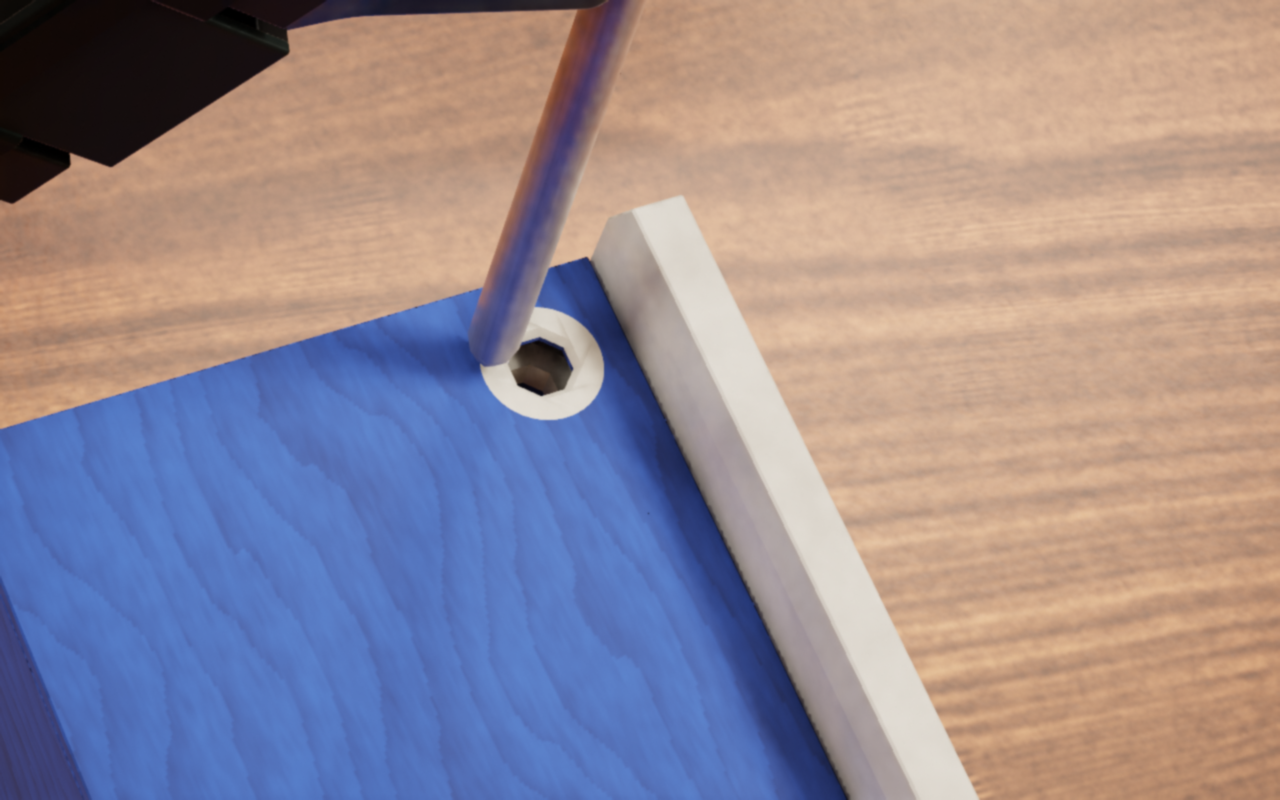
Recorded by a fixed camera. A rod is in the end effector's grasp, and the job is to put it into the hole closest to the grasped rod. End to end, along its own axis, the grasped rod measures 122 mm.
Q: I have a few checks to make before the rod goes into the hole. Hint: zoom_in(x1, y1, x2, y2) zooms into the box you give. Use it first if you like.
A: zoom_in(310, 160, 620, 470)
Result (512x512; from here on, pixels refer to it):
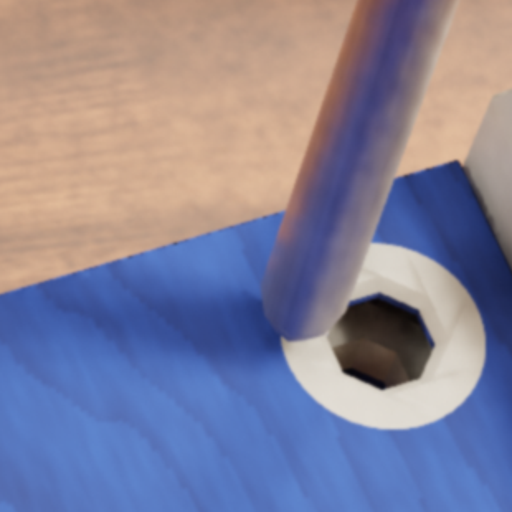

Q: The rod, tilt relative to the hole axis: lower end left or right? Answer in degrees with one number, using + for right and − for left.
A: +1.2

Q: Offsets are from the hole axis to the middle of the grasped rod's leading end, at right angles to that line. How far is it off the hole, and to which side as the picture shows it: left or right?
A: 7.4 mm to the left

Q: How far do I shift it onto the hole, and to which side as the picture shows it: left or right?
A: 7.4 mm to the right

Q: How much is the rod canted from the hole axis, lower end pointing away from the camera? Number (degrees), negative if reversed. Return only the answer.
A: +0.5

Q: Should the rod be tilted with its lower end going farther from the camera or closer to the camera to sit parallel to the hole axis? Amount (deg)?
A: Closer, 0.5°

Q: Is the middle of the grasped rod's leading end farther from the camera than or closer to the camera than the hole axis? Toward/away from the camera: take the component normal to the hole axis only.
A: Closer

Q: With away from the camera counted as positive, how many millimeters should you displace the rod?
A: 3.3 mm
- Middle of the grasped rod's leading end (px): x=293, y=326
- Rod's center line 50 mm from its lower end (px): x=396, y=33
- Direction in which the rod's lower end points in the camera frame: [-0.20, 0.45, 0.87]
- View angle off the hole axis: 30.1°
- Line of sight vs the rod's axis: 29.4°
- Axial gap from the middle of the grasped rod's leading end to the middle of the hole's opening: 1.4 mm
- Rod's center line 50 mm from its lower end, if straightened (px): x=410, y=33
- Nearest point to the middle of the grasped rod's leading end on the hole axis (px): x=386, y=328
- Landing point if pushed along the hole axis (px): x=290, y=333
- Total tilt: 1.3°
